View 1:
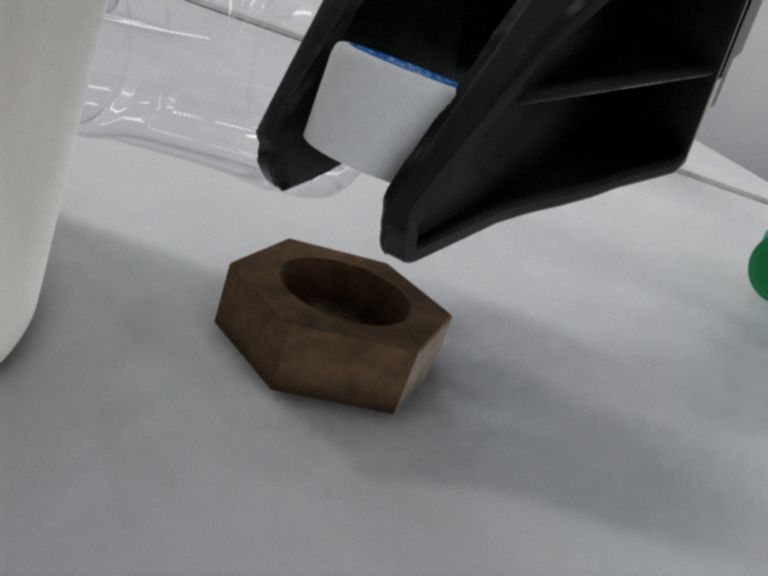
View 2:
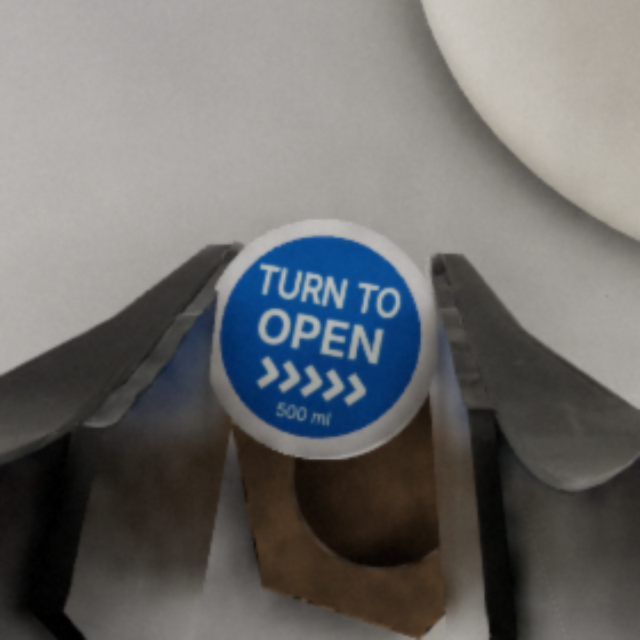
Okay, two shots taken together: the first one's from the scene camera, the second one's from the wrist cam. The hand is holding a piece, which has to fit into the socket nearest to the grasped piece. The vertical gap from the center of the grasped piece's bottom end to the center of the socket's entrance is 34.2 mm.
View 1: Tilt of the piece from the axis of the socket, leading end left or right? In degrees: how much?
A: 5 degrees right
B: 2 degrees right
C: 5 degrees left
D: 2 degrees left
D
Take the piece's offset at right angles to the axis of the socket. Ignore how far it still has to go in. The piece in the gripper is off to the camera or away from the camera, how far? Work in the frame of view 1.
To the camera, 16.4 mm.
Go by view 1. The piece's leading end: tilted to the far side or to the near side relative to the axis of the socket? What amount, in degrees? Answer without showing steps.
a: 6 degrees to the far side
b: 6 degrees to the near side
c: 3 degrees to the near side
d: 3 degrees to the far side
c
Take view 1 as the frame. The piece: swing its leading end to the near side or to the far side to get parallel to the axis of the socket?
Far side
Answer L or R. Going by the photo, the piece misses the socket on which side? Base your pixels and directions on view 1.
L
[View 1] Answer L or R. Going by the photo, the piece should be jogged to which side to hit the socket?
R
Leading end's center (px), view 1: (377, 161)
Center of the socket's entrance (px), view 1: (346, 289)
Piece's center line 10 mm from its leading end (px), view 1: (396, 111)
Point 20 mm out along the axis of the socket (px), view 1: (373, 209)
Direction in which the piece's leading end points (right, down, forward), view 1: [-0.35, 0.88, 0.33]
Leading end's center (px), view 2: (329, 348)
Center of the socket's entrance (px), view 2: (381, 470)
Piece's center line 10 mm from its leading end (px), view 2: (324, 340)
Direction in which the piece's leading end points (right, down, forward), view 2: [0.03, 0.26, 0.96]
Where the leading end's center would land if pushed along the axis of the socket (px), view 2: (342, 378)
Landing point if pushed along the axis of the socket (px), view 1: (326, 315)
